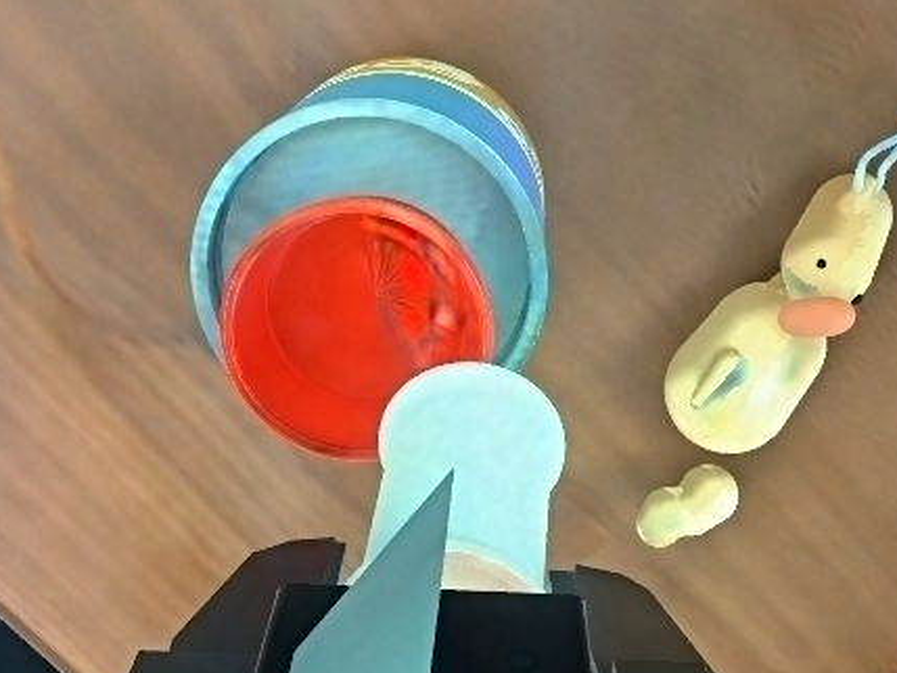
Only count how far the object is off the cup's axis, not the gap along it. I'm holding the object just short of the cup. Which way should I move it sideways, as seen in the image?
Left.
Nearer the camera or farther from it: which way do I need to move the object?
Nearer the camera.
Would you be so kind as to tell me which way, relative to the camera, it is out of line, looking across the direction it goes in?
Away from the camera
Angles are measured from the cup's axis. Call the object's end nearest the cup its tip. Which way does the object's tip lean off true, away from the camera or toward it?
Toward
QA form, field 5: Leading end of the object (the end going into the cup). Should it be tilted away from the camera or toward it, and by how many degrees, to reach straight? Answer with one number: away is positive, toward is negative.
11°
